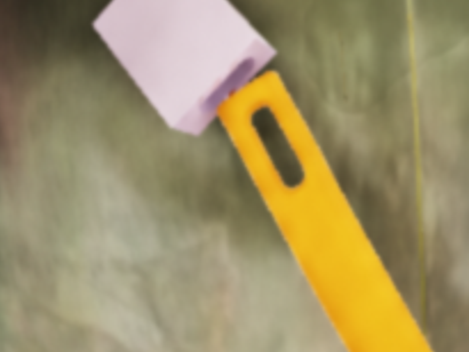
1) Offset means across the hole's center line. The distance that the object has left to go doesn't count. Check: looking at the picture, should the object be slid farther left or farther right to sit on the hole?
Farther left
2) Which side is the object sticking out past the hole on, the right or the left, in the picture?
right
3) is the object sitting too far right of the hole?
yes
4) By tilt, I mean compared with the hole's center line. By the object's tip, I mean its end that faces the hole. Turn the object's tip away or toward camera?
away
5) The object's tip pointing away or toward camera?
toward
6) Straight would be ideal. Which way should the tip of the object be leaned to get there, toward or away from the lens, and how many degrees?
Away from the lens, 5°
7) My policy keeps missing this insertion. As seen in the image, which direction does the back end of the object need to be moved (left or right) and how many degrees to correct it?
Right, 13 degrees
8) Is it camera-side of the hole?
No.
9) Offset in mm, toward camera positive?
-2.8 mm
